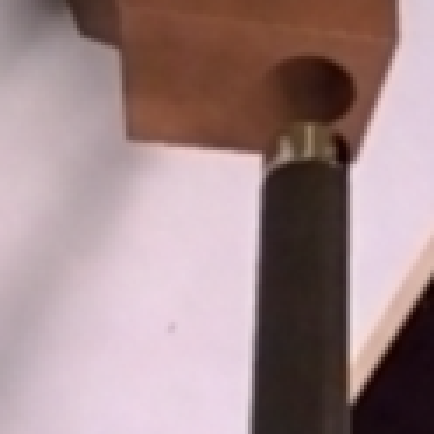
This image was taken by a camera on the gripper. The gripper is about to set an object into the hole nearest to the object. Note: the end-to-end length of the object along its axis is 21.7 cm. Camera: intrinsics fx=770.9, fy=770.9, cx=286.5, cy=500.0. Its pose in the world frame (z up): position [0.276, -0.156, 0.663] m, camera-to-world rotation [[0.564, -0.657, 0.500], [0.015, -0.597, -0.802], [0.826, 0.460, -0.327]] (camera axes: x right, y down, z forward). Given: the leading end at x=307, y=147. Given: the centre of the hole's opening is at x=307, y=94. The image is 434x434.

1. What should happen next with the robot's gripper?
It's lined up and straight, so guide it straight in.

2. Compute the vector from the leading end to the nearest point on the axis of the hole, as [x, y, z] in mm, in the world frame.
[0.1, 0.1, 0.2]

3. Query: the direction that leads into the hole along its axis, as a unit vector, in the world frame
[0.76, 0.38, -0.53]

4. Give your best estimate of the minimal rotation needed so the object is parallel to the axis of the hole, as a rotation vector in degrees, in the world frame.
[-1, 0, -1]
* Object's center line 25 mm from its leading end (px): x=307, y=255
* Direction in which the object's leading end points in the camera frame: [0.00, -0.98, 0.21]
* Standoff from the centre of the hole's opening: 13.2 mm
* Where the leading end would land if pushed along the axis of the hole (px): x=306, y=94
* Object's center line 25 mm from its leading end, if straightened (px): x=308, y=253
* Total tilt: 2 deg
